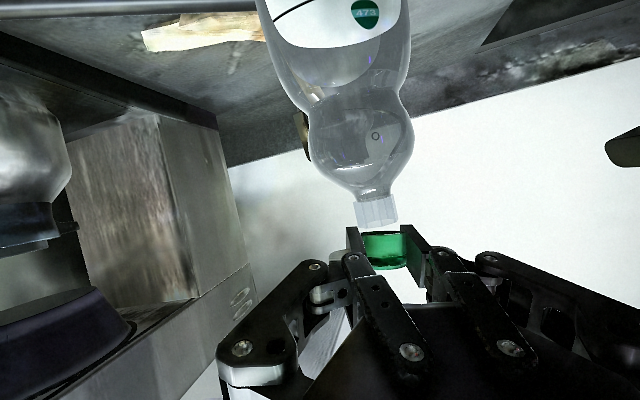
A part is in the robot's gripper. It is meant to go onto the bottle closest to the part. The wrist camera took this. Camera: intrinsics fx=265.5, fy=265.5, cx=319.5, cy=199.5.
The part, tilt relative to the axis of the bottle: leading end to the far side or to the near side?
far side
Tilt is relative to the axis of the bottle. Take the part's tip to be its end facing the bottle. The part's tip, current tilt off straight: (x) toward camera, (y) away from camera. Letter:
y
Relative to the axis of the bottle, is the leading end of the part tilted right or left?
right
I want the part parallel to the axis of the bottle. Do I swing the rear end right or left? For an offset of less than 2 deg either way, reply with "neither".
right
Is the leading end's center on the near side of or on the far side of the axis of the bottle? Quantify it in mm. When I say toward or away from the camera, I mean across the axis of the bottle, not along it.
Can't tell exactly from this view: somewhere between 8.0 mm to the near side and 7.0 mm to the far side. I'd look again from closer, or from another side.
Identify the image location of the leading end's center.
(379, 232)
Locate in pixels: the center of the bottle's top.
(378, 223)
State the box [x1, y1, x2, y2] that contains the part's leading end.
[354, 230, 405, 234]
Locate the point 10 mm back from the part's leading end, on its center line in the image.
(380, 248)
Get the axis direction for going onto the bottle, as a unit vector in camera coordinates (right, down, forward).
[-0.22, -0.98, -0.05]
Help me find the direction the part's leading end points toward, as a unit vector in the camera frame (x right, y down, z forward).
[-0.06, -1.00, 0.05]
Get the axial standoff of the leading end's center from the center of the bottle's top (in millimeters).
5.5
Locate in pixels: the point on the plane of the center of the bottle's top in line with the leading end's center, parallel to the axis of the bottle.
(377, 223)
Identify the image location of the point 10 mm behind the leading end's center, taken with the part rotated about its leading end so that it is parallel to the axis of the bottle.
(383, 248)
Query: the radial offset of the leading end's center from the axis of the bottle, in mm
1.5
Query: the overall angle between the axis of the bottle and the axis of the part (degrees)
10.9
